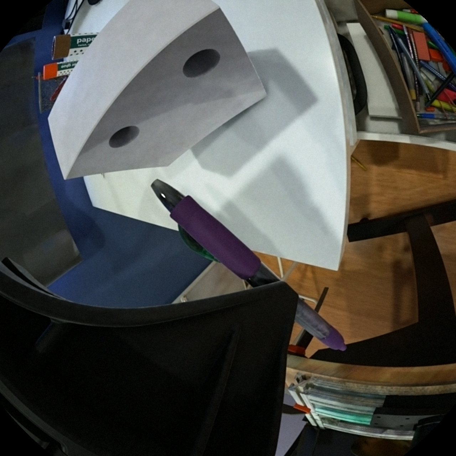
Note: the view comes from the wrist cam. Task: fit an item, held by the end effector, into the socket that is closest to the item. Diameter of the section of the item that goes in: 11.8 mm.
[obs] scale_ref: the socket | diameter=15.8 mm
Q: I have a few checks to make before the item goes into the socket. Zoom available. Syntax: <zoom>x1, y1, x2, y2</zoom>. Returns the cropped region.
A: <zoom>80, 100, 280, 300</zoom>
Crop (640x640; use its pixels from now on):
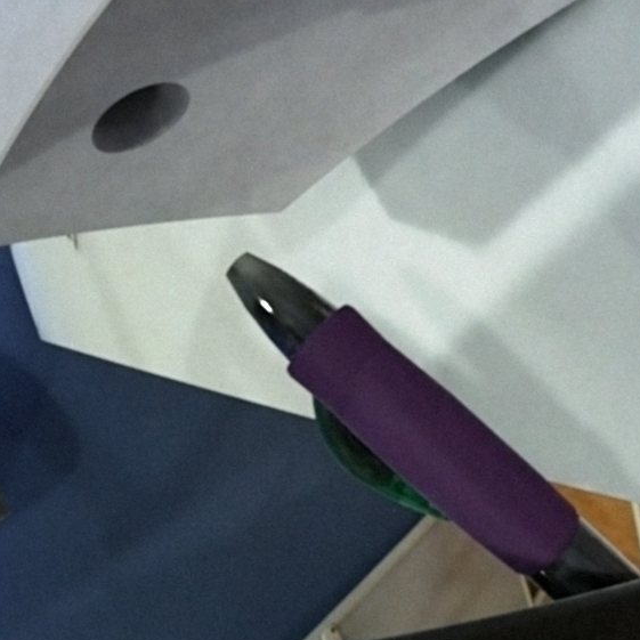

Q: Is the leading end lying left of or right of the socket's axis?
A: right

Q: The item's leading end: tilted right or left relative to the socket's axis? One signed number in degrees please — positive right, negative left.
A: -17

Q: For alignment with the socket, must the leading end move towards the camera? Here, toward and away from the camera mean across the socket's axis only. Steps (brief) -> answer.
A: Leading end at (237, 264), socket at (141, 119)
Gap along the axis ≈ 29.0 mm
Pushed straight in, it lands at (149, 93)
Its miss has a component of 18.6 px towards the camera
Scale that way ≈ 3.54 px/mm
Offset = 18.6 / 3.54 = 5.3 mm
Answer: no

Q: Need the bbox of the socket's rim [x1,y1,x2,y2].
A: [91, 82, 189, 153]

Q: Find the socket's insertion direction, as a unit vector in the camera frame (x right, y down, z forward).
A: [-0.50, -0.86, -0.11]

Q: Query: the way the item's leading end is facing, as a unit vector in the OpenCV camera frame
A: [-0.73, -0.67, -0.15]

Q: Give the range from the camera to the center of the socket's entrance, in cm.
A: 9.9 cm

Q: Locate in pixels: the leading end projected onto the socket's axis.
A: (224, 283)

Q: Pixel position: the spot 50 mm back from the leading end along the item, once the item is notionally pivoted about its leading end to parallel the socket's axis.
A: (438, 599)
